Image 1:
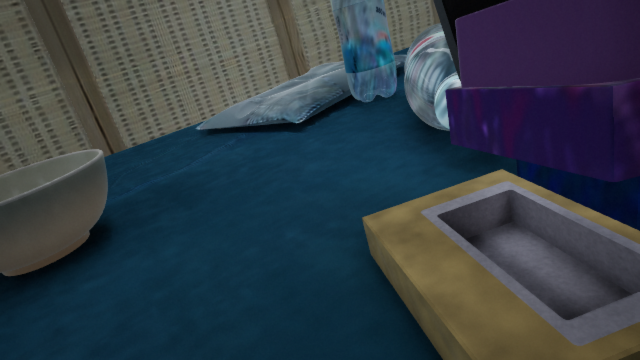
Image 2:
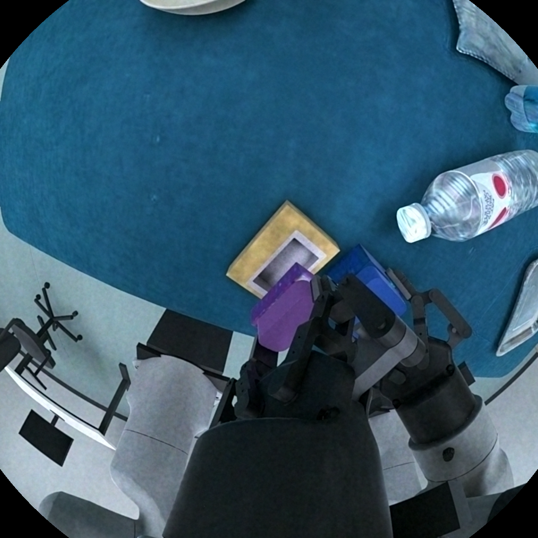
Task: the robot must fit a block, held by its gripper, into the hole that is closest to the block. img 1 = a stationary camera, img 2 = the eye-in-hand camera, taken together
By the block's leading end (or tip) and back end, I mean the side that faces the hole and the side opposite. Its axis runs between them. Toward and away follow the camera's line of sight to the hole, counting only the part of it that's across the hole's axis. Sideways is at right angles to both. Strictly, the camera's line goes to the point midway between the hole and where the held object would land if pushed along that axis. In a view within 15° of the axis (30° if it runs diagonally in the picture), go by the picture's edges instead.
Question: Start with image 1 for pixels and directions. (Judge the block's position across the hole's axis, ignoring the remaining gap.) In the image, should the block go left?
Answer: Yes
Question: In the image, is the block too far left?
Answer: No
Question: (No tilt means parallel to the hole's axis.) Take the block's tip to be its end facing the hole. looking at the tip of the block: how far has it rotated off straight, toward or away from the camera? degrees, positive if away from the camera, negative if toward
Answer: -8°
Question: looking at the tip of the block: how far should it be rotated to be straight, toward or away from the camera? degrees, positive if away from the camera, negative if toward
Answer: +8°
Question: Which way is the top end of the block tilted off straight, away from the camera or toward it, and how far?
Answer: Away from the camera, 8 degrees
